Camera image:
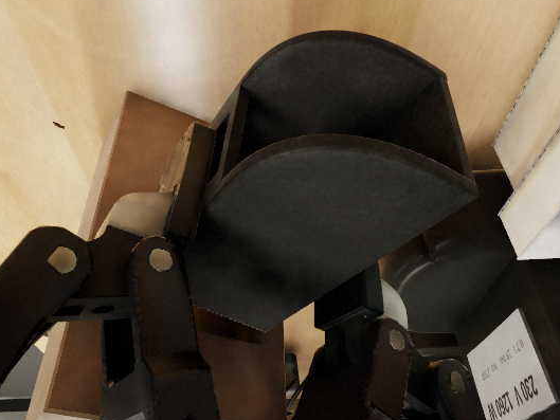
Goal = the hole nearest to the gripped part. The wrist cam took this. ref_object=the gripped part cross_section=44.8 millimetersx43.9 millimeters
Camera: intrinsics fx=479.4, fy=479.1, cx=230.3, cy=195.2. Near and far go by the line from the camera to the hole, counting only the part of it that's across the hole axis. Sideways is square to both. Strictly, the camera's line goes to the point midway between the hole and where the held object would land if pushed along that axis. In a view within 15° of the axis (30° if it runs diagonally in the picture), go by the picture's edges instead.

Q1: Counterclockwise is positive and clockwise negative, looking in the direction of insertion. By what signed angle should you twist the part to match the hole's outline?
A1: +7°

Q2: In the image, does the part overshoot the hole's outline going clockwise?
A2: Yes.

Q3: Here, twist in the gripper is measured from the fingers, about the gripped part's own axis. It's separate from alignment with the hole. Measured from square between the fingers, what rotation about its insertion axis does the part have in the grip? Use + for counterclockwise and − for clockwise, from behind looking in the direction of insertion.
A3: -4°

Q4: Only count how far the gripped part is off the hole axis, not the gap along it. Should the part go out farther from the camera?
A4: No
